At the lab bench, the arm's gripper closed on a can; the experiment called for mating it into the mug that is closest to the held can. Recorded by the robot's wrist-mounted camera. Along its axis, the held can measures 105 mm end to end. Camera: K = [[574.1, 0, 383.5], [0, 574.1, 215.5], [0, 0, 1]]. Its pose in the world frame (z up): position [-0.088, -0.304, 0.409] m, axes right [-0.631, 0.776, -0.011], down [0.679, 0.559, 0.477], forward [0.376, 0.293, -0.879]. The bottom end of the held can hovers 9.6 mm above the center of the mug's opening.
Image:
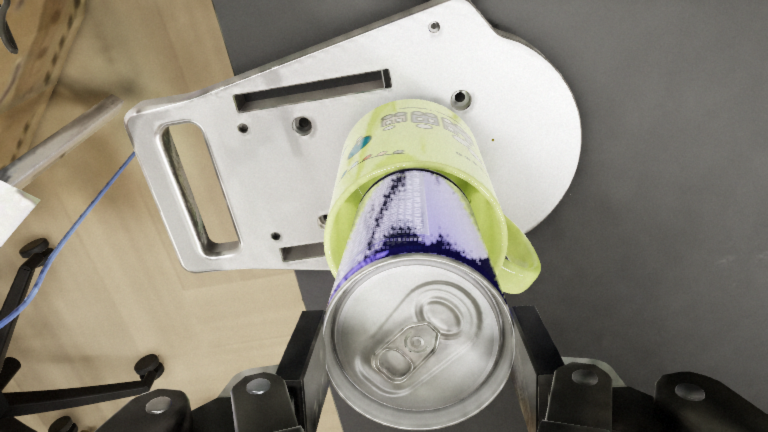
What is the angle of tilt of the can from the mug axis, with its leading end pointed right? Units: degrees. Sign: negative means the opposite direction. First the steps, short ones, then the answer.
Leading end at (414, 225)
50 mm back along its center line: (415, 269)
If it were straight, that would be at (419, 293)
The difference has a component of 2.0 px left
At about 2.8 px/mm, that's 2.0 / 2.8 = 0.7 mm
Its tail end leans asin(0.7 / 50) = 1° that way, so its leading end points right
Final answer: 1
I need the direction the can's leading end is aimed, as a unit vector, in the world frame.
[0.13, 0.15, -0.98]
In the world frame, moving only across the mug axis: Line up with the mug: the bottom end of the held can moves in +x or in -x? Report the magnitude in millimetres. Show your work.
Move right ≈ -0.1 mm, along [-0.70, 0.72, 0.00]
Move away from the camera ≈ 16.9 mm, along [0.72, 0.70, 0.00]
x: -0.1 × -0.7 + 16.9 × 0.72 = 12.2 mm
Final answer: 12.2 mm +x
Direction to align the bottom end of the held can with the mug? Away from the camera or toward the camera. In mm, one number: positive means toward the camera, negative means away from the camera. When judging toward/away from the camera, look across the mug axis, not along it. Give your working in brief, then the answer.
Leading end at (414, 225), mug at (415, 246)
Gap along the axis ≈ 9.6 mm
Pushed straight in, it lands at (413, 215)
Its miss has a component of 31.9 px toward the camera
Scale that way ≈ 1.89 px/mm
Offset = 31.9 / 1.89 = 16.9 mm
Final answer: -16.9
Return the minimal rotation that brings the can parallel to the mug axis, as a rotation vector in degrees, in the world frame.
[-9, 8, 0]
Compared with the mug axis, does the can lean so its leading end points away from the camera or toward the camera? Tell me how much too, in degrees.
12 deg away
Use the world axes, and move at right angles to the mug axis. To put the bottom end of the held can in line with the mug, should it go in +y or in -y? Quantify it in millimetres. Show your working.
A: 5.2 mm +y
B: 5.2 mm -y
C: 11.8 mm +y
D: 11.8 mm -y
Move right ≈ -0.1 mm, along [-0.70, 0.72, 0.00]
Move away from the camera ≈ 16.9 mm, along [0.72, 0.70, 0.00]
y: -0.1 × 0.72 + 16.9 × 0.7 = 11.8 mm
Final answer: C
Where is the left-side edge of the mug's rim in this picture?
(330, 252)
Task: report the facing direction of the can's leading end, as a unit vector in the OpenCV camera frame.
[0.04, -0.29, 0.96]
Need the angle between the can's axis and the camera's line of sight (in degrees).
18
